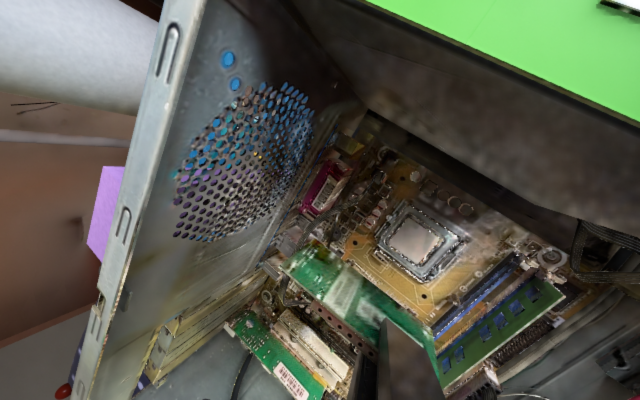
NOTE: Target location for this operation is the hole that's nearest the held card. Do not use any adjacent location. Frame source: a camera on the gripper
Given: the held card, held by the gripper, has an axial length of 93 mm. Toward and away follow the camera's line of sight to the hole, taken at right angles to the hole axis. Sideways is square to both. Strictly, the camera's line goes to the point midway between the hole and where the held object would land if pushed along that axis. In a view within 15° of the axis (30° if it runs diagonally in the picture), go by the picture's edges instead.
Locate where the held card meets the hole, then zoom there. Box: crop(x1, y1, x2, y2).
crop(150, 110, 410, 370)
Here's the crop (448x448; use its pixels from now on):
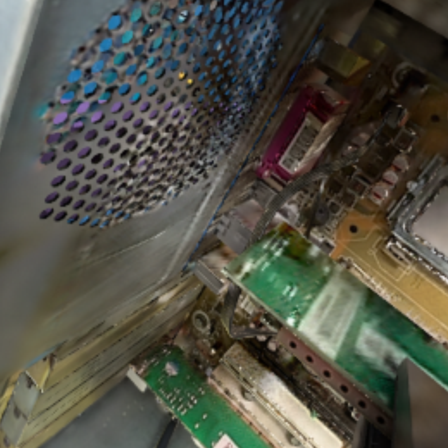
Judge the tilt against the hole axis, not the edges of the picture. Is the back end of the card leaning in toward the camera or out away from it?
away
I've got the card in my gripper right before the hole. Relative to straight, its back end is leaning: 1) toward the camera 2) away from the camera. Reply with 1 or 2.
2
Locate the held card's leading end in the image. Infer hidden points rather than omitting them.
(252, 249)
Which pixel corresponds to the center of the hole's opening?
(135, 157)
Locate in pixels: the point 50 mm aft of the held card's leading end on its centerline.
(366, 343)
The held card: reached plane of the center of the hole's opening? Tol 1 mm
No
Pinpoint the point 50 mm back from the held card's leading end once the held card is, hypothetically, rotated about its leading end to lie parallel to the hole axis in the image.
(365, 347)
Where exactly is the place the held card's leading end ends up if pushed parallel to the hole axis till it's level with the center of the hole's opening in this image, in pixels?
(138, 150)
